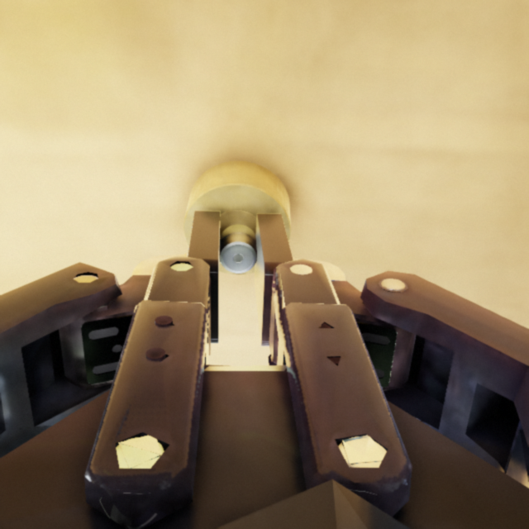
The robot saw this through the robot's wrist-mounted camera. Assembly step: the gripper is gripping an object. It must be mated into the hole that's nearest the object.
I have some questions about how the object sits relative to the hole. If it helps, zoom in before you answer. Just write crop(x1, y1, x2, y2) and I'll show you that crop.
crop(170, 160, 290, 280)
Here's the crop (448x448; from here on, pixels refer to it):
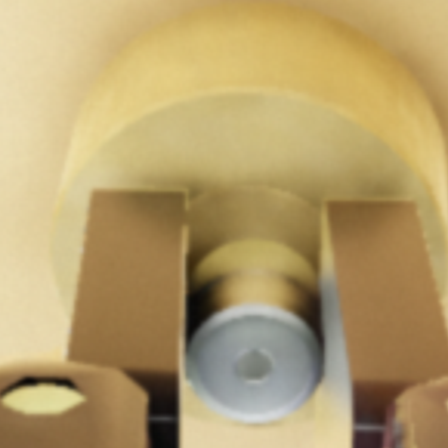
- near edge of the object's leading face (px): x=259, y=236
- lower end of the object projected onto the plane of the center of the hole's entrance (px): x=256, y=269
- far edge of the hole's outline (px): x=242, y=349
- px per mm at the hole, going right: 12.8
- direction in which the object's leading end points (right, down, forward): [-0.04, -0.51, 0.86]
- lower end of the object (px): x=254, y=298
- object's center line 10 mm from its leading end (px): x=254, y=363
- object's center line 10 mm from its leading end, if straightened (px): x=247, y=373
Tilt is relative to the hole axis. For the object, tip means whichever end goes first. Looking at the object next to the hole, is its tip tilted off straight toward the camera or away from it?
Its tip is tilted off away from the camera.
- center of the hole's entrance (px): x=249, y=269
